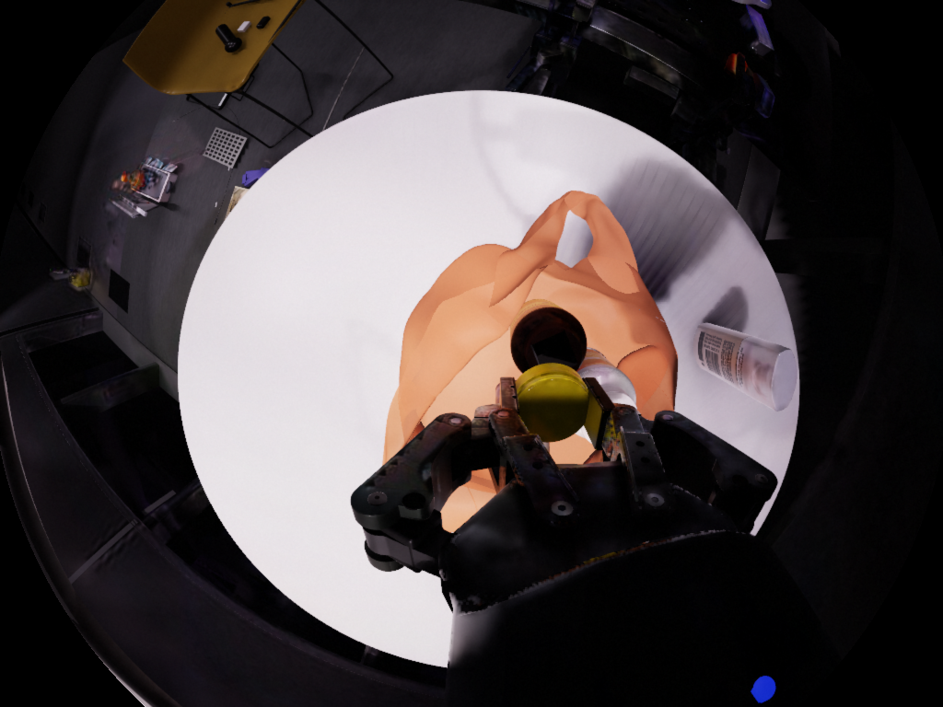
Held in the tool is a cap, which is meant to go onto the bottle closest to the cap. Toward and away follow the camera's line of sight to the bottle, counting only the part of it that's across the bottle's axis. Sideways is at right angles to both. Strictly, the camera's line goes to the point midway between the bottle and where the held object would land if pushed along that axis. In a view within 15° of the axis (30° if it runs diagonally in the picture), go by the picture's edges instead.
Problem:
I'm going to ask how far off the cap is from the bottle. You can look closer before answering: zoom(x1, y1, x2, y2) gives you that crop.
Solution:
zoom(480, 290, 660, 470)
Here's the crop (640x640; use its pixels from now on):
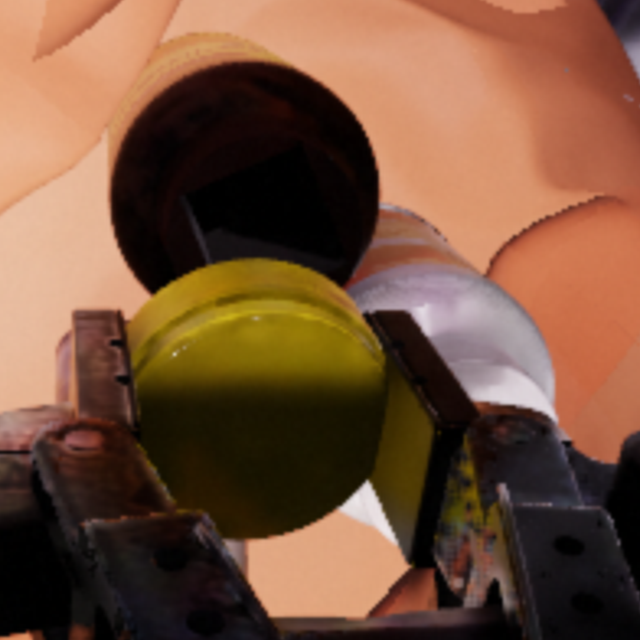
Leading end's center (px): (243, 380)
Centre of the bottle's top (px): (266, 233)
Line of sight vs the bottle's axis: 16 degrees
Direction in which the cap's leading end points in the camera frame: [0.05, -0.43, 0.90]
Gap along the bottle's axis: 18.5 mm
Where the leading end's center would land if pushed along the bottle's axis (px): (230, 340)
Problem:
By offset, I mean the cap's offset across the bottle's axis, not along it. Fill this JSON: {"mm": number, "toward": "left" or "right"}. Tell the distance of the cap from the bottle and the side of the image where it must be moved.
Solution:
{"mm": 11.9, "toward": "right"}
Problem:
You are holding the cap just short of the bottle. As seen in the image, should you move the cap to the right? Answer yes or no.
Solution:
Yes
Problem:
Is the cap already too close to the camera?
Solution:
No
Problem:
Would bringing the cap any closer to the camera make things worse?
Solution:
No
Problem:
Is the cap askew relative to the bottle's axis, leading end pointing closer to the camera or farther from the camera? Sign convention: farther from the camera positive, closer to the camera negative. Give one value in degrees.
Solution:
-12
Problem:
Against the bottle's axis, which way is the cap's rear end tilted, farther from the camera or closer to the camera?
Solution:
Farther
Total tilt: 12 degrees
